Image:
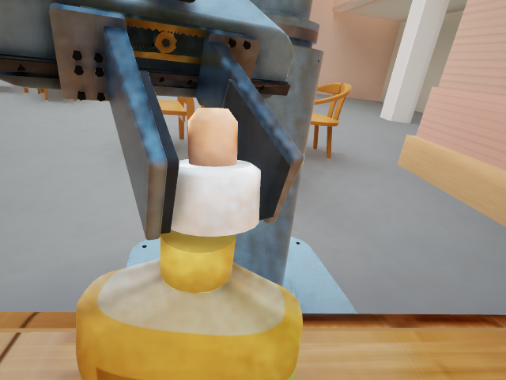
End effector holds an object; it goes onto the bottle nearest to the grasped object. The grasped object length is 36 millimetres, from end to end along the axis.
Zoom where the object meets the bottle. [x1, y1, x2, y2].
[60, 40, 320, 300]
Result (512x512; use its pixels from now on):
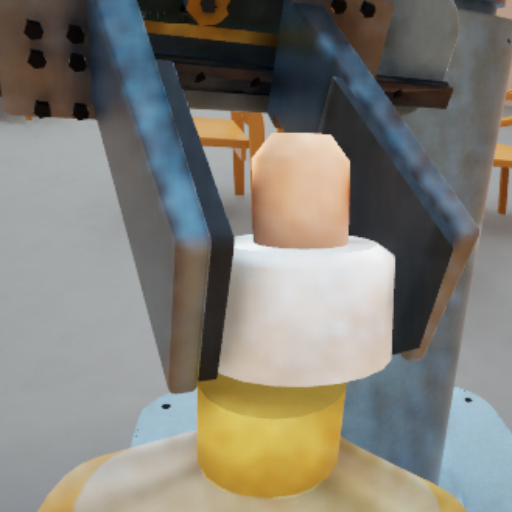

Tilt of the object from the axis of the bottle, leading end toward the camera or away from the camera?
toward

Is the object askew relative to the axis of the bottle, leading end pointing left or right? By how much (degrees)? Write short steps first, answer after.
Leading end at [301, 353]
30 mm back along its center line: [301, 173]
If it were straight, that would be at [315, 179]
The difference has a component of 13.7 px left
At about 6.47 px/mm, that's 13.7 / 6.47 = 2.1 mm
Its top leans asin(2.1 / 30) = 4° that way, so its leading end points right
Answer: right, 4 degrees

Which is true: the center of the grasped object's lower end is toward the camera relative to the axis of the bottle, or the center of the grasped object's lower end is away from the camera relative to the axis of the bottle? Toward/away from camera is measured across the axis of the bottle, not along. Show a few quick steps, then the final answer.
Leading end at [301, 353], bottle at [273, 375]
Gap along the axis ≈ 3.8 mm
Pushed straight on, it lands at [299, 372]
Its miss has a component of 4.7 px away from the camera
Scale that way ≈ 3.02 px/mm
Offset = 4.7 / 3.02 = 1.6 mm
Answer: away
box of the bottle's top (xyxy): [197, 341, 347, 419]
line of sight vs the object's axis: 72 degrees
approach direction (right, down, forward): [-0.12, 0.92, 0.38]
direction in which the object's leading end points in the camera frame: [-0.03, 0.97, 0.22]
